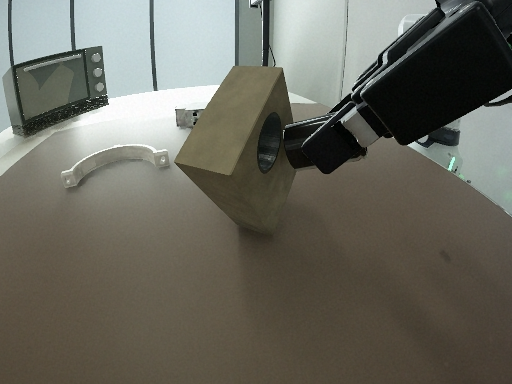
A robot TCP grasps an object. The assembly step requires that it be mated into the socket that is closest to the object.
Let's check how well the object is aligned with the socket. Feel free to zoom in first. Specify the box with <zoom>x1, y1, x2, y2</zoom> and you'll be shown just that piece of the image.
<zoom>220, 60, 340, 180</zoom>
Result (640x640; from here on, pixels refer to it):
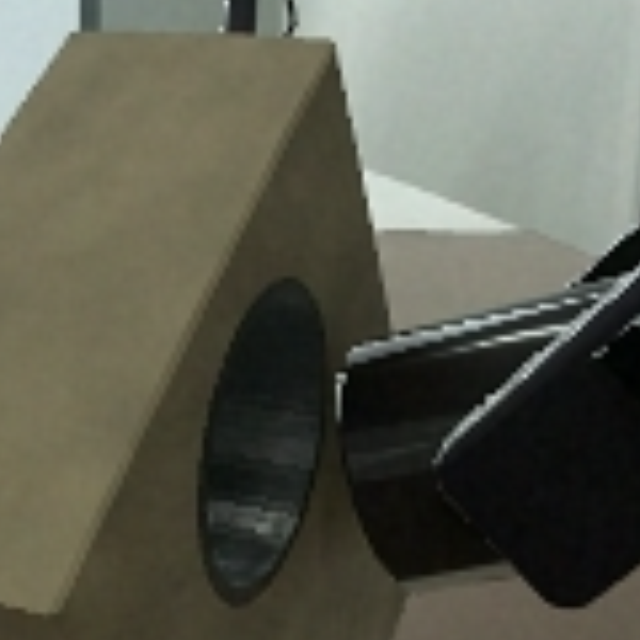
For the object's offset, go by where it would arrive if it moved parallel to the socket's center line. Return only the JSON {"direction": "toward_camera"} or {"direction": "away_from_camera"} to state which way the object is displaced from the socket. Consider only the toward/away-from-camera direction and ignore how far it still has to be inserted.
{"direction": "away_from_camera"}
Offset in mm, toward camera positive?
-18.0 mm
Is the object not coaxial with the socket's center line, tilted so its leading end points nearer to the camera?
no
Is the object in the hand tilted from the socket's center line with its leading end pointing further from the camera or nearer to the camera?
further
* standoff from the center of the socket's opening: 8.5 mm
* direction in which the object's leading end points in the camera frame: [-0.85, 0.14, 0.51]
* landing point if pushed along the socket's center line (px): [321, 455]
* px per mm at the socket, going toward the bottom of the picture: 9.4
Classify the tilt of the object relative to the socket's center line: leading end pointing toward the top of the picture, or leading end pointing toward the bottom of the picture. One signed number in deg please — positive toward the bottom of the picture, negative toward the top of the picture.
23
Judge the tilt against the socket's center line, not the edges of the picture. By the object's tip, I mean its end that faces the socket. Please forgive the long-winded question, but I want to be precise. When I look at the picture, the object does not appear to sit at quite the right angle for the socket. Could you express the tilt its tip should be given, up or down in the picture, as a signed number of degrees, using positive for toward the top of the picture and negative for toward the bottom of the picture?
+23°
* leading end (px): [389, 468]
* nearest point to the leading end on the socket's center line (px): [345, 457]
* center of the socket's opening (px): [269, 443]
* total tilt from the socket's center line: 24 deg
